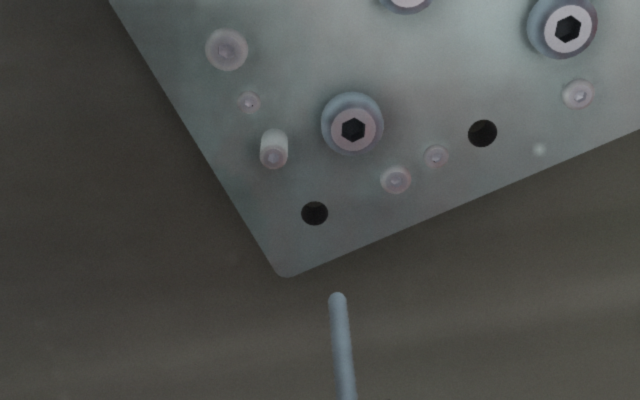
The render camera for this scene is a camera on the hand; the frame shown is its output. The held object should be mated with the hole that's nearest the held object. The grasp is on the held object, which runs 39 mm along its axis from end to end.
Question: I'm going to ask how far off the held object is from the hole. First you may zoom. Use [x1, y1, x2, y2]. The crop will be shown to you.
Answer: [150, 80, 470, 400]
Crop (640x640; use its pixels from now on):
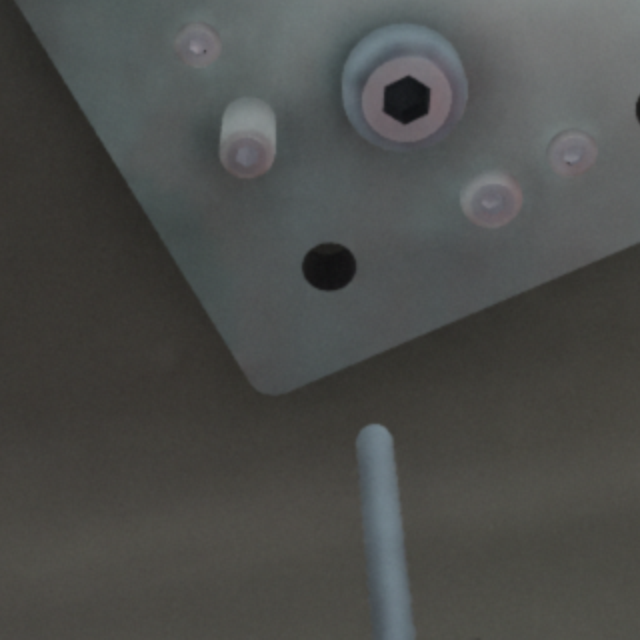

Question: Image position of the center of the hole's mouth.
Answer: (329, 267)

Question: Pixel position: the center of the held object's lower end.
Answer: (373, 437)

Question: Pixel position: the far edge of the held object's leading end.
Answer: (375, 453)

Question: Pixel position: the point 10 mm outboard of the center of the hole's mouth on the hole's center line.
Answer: (331, 311)

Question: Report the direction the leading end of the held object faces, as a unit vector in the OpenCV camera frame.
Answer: [-0.04, -0.46, 0.89]

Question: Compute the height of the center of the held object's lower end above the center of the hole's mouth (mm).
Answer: 30.3 mm

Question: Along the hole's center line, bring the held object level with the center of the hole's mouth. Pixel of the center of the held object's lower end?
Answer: (359, 282)
